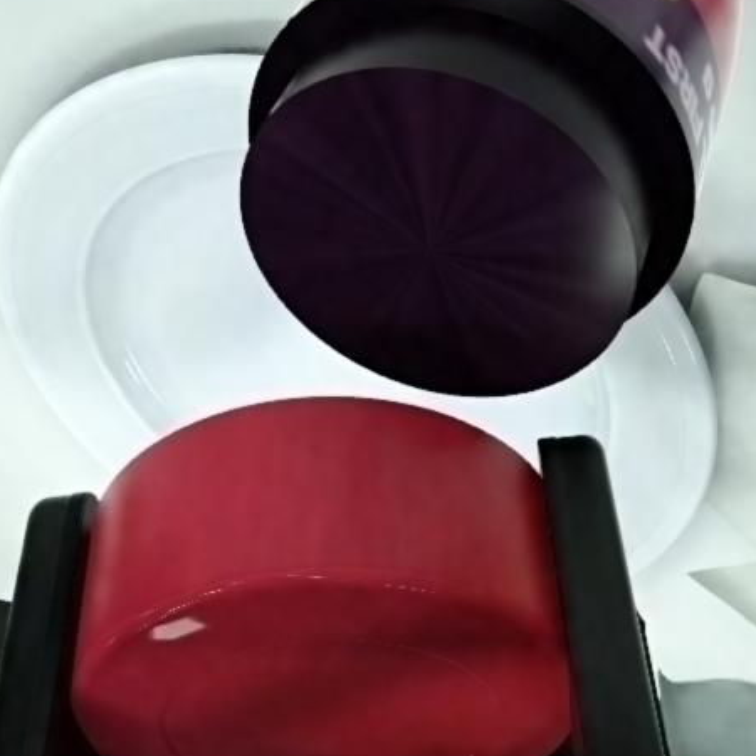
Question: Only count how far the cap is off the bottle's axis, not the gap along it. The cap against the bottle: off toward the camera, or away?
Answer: away
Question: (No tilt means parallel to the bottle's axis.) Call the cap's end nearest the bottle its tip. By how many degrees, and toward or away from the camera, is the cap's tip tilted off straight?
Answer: 7 degrees, away from the camera.
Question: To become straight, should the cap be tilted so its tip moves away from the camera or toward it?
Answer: It should be tilted so its tip moves toward the camera.
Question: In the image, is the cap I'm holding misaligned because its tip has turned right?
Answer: No
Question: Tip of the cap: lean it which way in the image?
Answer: Right
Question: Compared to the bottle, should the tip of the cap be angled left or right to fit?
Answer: Right.
